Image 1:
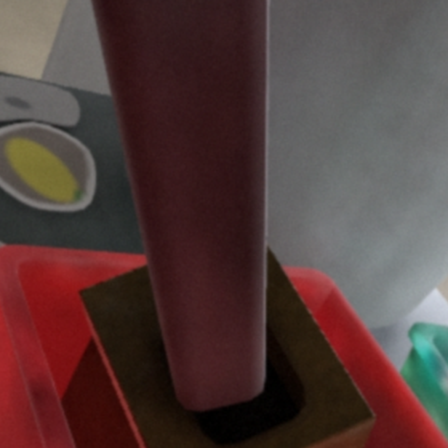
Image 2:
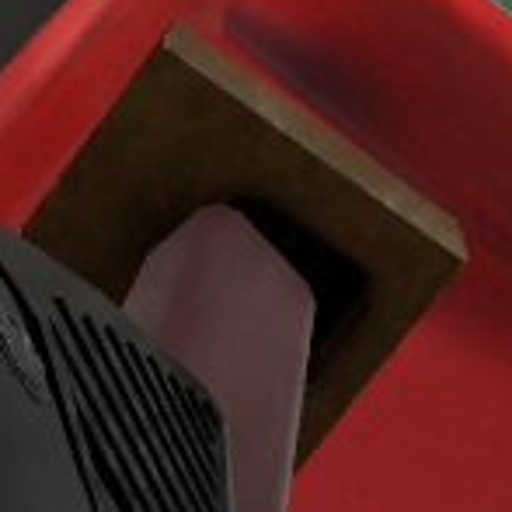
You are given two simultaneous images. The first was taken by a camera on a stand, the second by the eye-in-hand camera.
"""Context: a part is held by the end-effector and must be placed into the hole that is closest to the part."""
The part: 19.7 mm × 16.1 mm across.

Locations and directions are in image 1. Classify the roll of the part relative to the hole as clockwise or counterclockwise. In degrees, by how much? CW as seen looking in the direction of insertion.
11.5° clockwise
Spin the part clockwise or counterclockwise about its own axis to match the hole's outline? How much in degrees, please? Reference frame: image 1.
11.5° counterclockwise
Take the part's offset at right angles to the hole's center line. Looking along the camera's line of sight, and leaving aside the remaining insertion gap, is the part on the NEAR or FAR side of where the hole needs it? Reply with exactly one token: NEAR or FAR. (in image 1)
FAR
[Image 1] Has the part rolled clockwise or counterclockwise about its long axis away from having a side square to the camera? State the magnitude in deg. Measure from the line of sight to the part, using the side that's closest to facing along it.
8.0° counterclockwise
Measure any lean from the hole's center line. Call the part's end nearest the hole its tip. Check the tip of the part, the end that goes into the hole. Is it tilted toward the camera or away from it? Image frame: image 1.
Toward the camera
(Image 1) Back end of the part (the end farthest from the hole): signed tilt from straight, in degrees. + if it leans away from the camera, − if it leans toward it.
1.5°
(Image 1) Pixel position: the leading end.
[212, 357]
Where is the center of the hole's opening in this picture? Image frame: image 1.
[235, 374]
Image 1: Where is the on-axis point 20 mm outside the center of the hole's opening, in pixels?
[236, 319]
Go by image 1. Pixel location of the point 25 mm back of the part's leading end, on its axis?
[204, 280]
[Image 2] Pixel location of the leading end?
[227, 288]
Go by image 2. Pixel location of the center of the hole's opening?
[268, 294]
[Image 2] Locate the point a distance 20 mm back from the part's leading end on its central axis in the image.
[210, 340]
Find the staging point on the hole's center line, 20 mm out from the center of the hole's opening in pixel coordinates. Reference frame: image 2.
[263, 347]
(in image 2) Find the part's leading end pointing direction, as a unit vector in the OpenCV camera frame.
[0.07, -0.22, 0.97]
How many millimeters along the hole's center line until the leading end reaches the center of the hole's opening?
0.5 mm
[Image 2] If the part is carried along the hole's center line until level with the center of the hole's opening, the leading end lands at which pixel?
[227, 287]
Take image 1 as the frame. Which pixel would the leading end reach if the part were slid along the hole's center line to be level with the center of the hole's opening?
[212, 358]
